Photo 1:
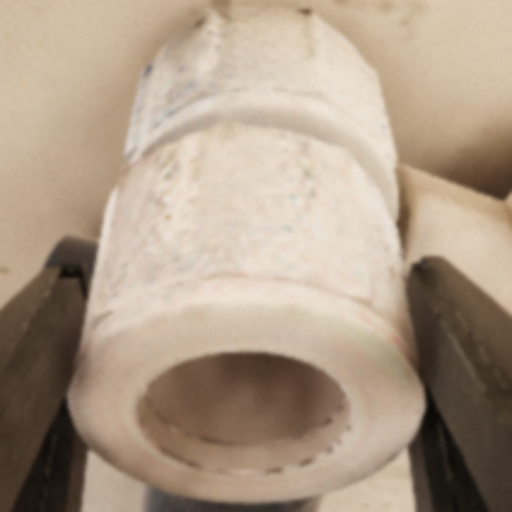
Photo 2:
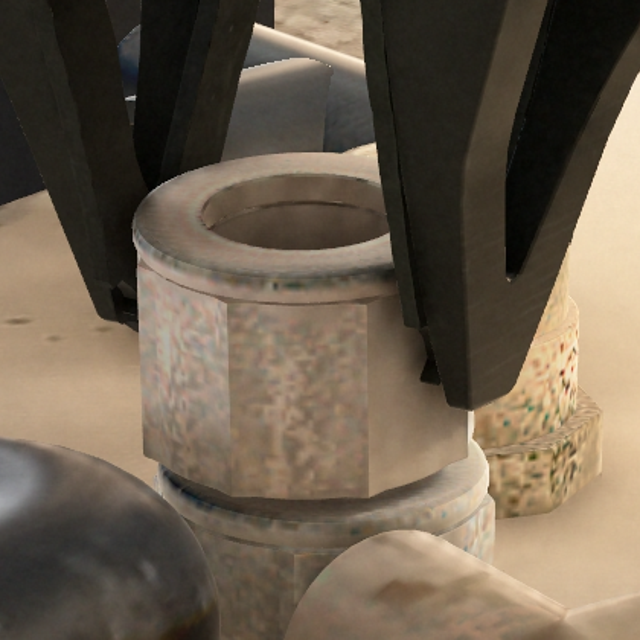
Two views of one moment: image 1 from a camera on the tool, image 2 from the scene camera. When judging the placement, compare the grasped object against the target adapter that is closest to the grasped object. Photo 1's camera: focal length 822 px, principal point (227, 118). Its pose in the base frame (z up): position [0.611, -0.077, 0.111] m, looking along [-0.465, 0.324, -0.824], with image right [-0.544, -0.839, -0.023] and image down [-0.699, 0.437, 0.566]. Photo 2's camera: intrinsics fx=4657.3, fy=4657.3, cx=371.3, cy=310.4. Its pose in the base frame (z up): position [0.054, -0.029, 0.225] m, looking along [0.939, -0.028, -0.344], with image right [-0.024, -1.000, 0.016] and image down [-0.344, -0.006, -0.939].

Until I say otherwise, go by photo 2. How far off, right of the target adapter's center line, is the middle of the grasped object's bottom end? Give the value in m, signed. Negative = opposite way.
-0.0017
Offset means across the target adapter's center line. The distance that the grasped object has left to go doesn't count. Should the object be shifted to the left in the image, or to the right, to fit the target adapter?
It should be shifted to the right.
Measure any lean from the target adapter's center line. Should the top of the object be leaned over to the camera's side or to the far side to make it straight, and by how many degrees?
To the far side, 3 degrees.
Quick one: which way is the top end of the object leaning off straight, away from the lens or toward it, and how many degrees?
Toward the lens, 3°
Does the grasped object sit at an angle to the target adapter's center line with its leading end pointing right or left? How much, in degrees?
right, 2 degrees
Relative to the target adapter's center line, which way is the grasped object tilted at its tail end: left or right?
left
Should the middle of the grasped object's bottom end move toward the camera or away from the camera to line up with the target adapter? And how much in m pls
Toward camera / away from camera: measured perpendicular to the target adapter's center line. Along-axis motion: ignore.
toward, 0.0005 m
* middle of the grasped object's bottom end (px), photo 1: (246, 235)
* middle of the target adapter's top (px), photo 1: (258, 218)
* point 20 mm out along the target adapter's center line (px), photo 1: (260, 333)
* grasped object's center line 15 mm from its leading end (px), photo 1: (245, 327)
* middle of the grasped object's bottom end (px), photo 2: (309, 430)
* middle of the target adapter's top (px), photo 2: (323, 456)
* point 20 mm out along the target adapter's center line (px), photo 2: (325, 291)
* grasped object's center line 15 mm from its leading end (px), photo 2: (306, 308)
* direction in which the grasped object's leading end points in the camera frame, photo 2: [0.01, 0.92, 0.39]
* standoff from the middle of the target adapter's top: 0.0030 m
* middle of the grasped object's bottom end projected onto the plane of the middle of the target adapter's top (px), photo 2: (308, 454)
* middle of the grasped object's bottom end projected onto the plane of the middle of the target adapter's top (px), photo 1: (246, 220)
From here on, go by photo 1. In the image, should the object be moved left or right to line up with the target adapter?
Right
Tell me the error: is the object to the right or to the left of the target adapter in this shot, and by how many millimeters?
To the left, 1.7 millimeters
